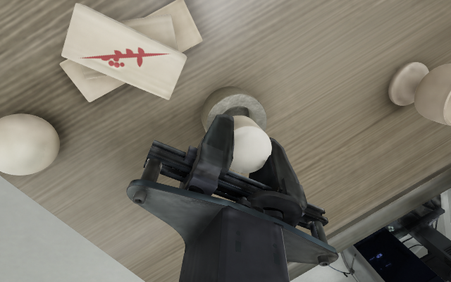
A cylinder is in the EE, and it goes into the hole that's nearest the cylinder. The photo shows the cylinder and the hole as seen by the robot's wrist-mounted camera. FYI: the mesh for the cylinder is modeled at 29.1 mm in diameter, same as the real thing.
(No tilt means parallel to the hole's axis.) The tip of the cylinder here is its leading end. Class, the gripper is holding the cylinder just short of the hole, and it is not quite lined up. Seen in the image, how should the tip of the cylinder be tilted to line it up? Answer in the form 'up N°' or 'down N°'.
up 7°

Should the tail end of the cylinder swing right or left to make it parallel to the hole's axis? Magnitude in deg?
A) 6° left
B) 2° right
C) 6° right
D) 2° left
C

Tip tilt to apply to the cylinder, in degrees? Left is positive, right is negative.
+6°

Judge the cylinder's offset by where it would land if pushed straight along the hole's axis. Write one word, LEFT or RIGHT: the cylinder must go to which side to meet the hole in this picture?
RIGHT

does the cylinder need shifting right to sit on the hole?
yes
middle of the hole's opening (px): [237, 125]
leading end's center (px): [238, 135]
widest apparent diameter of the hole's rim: 40 px
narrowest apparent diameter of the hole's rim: 36 px
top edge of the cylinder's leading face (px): [238, 115]
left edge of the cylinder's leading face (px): [217, 137]
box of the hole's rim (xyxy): [218, 106, 256, 143]
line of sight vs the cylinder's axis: 19°
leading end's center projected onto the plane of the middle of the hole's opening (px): [231, 125]
